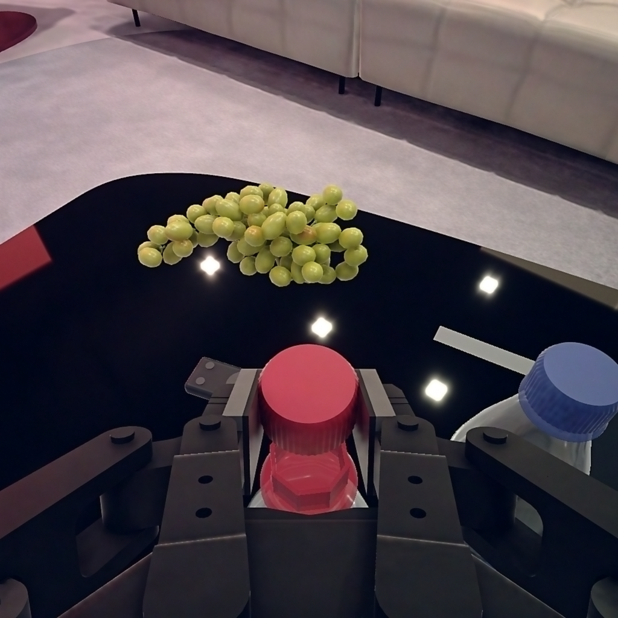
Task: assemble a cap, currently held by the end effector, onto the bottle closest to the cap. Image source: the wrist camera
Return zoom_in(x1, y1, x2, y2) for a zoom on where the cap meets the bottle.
zoom_in(210, 340, 450, 580)
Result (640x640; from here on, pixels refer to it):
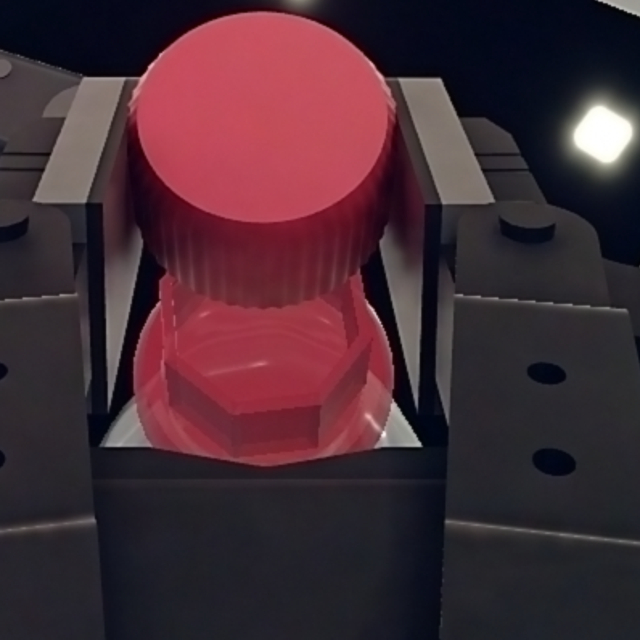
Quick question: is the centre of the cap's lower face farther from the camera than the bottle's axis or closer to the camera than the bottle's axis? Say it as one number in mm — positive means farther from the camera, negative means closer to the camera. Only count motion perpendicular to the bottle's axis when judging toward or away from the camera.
+12.5
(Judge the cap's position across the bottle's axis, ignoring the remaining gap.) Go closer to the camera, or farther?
Closer.
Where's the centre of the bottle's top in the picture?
(264, 308)
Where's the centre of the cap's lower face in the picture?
(262, 187)
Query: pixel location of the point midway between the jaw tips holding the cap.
(261, 175)
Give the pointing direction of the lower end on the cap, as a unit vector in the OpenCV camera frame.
[0.00, 0.67, 0.74]
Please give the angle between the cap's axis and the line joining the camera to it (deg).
30.6°
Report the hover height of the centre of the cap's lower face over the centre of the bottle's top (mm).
5.4 mm
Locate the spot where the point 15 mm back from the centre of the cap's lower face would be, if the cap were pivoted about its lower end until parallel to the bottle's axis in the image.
(262, 114)
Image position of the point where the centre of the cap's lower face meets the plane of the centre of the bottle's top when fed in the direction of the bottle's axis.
(261, 211)
